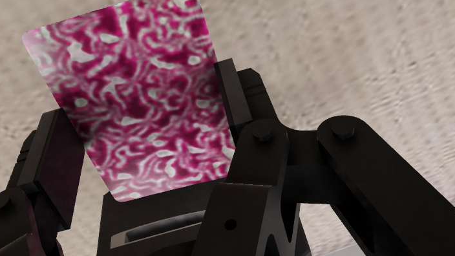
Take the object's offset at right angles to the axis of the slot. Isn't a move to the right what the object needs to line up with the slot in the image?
No
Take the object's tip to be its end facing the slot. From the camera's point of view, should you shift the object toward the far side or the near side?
The far side
